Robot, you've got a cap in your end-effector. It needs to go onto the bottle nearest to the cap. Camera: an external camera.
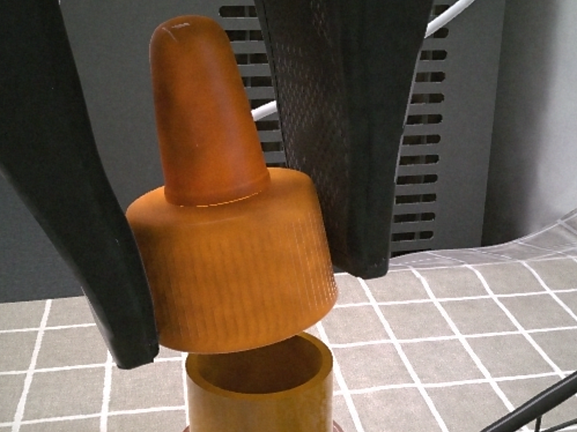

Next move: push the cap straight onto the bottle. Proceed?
Not yet. Tilt the cap's rear end 9° right and 3° toward the camera, pivoting on its bottom. Shift the cap 2.6 mm right. Then slide it straight on.
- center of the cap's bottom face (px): [242, 308]
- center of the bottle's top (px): [260, 359]
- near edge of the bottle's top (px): [261, 400]
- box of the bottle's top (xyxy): [186, 325, 333, 399]
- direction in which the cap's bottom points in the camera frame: [0.13, 0.92, 0.38]
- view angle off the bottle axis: 60°
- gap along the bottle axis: 10.3 mm
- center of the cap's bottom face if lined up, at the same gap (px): [259, 305]
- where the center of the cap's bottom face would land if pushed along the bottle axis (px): [244, 362]
